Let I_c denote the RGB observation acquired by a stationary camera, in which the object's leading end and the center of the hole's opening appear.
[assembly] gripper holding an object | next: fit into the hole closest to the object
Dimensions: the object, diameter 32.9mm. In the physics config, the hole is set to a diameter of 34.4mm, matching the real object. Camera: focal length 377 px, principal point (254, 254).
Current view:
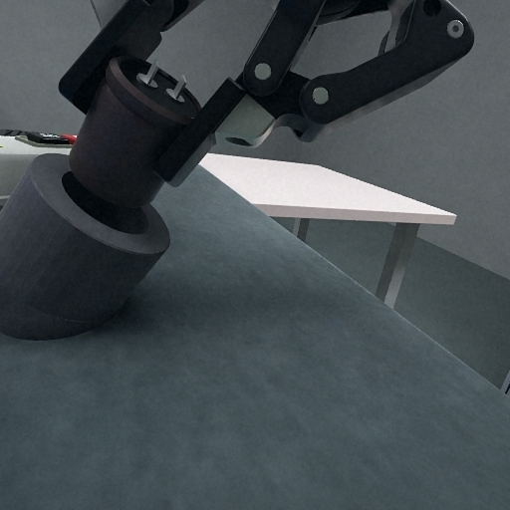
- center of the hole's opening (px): (108, 202)
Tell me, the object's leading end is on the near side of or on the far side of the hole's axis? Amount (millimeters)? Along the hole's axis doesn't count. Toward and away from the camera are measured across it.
far side, 5.2 mm
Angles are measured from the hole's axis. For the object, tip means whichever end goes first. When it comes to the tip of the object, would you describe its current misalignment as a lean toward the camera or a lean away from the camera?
Away
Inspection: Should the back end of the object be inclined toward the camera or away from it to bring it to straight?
The back end should be inclined 12° away from the camera.
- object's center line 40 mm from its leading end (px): (163, 84)
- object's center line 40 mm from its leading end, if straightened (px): (176, 87)
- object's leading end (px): (114, 177)
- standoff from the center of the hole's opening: 7.5 mm
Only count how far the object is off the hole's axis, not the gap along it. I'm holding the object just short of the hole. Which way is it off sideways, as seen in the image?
Left.
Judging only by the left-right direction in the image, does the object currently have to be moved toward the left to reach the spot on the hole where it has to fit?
No
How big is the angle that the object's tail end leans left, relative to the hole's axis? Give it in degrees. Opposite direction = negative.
5
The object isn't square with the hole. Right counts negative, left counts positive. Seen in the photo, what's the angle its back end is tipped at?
5°
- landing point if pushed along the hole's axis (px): (103, 192)
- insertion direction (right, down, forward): [-0.65, 0.70, 0.29]
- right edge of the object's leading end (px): (153, 200)
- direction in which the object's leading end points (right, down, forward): [-0.59, 0.64, 0.50]
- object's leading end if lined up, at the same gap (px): (119, 186)
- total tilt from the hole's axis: 13 deg
